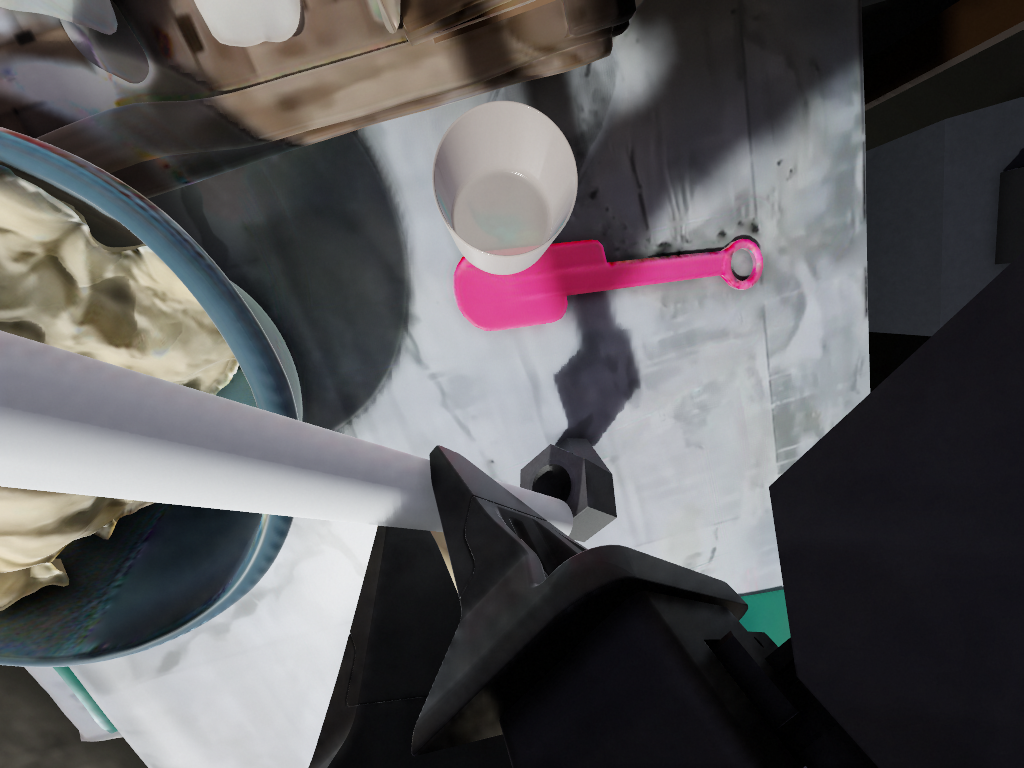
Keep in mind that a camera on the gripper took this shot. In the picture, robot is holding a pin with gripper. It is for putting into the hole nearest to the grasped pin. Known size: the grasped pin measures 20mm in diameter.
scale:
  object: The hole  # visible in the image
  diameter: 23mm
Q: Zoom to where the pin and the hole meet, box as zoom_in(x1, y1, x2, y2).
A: zoom_in(420, 370, 640, 590)
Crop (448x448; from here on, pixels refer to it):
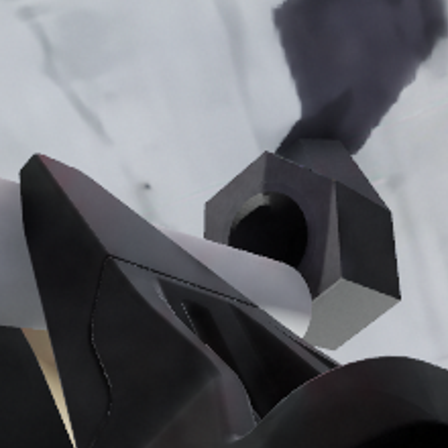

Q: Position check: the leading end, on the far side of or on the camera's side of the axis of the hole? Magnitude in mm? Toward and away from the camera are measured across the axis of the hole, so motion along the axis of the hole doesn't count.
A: 9.0 mm to the camera's side

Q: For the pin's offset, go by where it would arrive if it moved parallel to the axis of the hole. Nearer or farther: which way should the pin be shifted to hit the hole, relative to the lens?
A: Farther

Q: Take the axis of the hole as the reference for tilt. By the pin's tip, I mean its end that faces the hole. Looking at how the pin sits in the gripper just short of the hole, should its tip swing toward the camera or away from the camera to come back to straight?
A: Its tip should swing 2° toward the camera.

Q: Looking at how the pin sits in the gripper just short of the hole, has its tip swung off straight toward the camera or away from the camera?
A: Its tip has swung 2° away from the camera.

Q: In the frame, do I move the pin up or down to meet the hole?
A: up

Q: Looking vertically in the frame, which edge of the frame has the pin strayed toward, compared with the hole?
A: The bottom edge

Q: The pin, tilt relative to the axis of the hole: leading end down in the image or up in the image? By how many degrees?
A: 2° up

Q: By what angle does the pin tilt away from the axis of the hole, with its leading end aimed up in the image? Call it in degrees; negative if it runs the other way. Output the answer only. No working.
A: 2
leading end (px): (273, 306)
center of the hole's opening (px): (266, 237)
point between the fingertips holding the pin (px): (4, 231)
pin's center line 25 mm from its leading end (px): (214, 294)
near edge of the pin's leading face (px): (311, 320)
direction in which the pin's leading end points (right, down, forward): [0.58, 0.39, 0.72]
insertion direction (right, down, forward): [0.60, 0.41, 0.69]
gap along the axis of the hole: 3.2 mm
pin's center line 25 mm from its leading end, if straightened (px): (211, 289)
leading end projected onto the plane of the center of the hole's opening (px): (280, 308)
